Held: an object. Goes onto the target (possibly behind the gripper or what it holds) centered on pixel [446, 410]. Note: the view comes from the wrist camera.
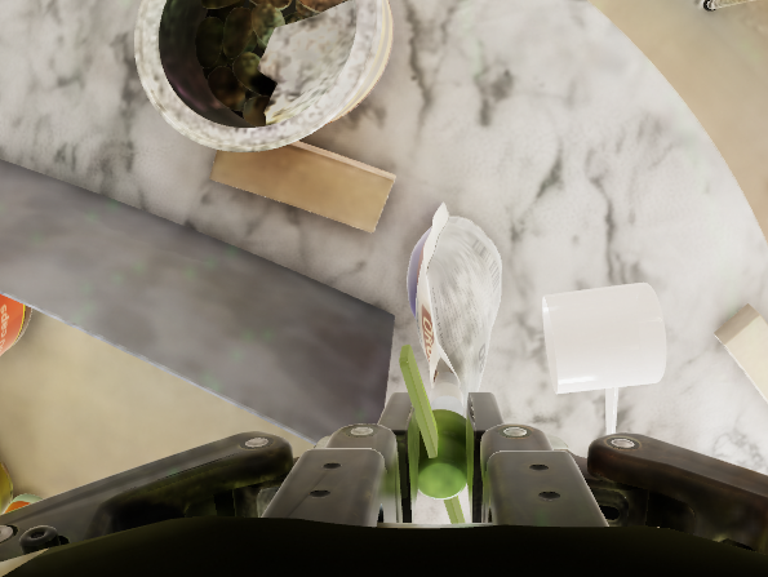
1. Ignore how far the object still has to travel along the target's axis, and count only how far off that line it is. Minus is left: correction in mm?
1.6 mm

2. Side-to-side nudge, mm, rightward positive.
1.6 mm
